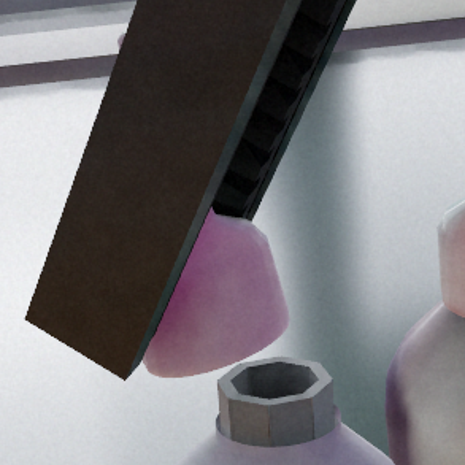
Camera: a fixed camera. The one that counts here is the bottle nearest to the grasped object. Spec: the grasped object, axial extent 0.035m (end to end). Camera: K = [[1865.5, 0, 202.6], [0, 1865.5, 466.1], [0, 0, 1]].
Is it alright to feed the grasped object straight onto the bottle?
Not yet. Swing the grasped object's back end 11° right and 8° closer to the camera, pivoting on its lower end. Move the grasped object 0.58 cm right and 0.15 cm farther from the camera. Then slide it straight on.
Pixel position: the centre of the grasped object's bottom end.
[218, 348]
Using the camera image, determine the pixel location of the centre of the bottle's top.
[274, 379]
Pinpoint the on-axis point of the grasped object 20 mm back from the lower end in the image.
[166, 172]
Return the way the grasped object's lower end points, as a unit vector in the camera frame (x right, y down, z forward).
[0.28, 0.90, 0.33]
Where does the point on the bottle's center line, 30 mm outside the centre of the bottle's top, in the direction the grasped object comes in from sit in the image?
[254, 115]
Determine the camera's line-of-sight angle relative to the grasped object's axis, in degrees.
74
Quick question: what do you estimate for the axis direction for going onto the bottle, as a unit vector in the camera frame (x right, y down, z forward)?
[0.08, 0.88, 0.47]
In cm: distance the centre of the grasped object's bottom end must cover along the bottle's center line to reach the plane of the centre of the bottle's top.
0.49 cm
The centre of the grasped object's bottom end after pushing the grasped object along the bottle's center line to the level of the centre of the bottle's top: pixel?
[222, 389]
